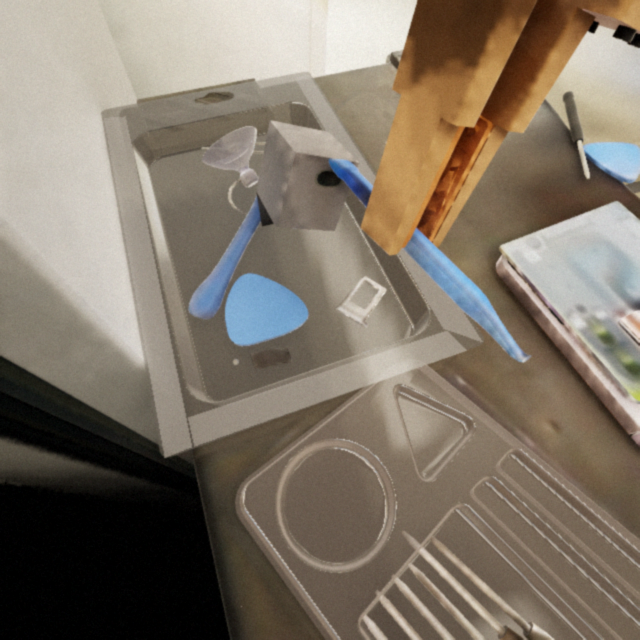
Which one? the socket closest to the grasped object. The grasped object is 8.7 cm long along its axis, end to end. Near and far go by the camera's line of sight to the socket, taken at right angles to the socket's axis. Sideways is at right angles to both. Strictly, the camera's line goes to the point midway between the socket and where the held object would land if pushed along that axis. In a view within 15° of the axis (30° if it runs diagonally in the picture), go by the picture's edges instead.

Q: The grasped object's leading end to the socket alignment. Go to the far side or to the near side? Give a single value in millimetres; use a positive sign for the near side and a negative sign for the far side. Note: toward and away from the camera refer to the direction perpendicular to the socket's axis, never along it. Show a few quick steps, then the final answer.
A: Leading end at [336, 160], socket at [329, 178]
Gap along the axis ≈ 2.1 mm
Pushed straight in, it lands at [334, 157]
Its miss has a component of 11.6 px to the near side
Scale that way ≈ 2.46 px/mm
Offset = 11.6 / 2.46 = 4.7 mm
Final answer: -4.7

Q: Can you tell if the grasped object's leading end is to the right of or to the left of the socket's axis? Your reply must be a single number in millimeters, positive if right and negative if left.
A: 5.9

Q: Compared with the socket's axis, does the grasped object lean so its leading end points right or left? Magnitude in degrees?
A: 2 deg left

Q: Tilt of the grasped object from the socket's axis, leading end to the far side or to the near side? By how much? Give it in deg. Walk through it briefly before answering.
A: Leading end at [336, 160]
50 mm back along its center line: [430, 256]
If it were straight, that would be at [412, 242]
The difference has a component of 26.5 px to the far side
At about 2.35 px/mm, that's 26.5 / 2.35 = 11.3 mm
Its rear end leans asin(11.3 / 50) = 13° that way, so its leading end points to the near side
Final answer: 13 deg to the near side

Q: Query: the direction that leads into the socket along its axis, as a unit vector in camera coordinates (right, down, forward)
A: [-0.36, -0.68, 0.63]

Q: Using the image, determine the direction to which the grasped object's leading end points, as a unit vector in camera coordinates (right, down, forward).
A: [-0.51, -0.73, 0.46]
